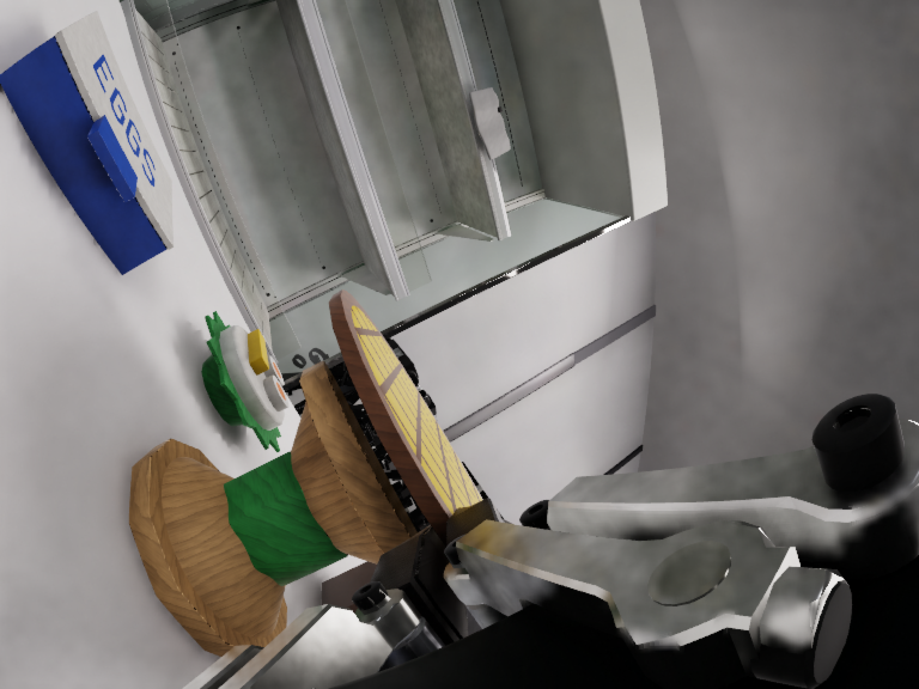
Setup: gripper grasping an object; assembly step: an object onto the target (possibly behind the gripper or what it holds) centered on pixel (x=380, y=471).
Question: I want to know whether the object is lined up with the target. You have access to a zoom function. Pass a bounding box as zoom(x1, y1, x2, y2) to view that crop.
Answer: zoom(200, 129, 760, 689)
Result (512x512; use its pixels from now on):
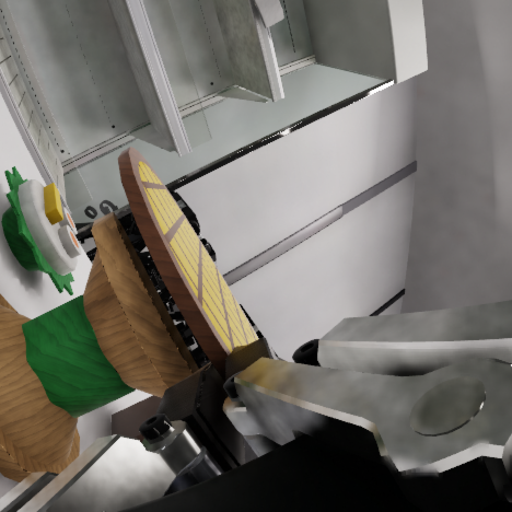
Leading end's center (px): (213,301)
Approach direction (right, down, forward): [-0.86, 0.43, -0.26]
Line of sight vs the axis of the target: 88°
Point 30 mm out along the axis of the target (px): (224,281)
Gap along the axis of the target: 22 mm
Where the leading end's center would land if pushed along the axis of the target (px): (171,323)
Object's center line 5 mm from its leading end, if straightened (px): (222,296)

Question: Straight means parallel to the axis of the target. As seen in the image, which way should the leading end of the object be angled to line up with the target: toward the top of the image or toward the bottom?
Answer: top

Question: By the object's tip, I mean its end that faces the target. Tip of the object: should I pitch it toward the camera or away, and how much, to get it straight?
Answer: Toward, 11°

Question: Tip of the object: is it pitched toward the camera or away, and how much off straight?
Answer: Away, 11°
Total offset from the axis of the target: 14 mm
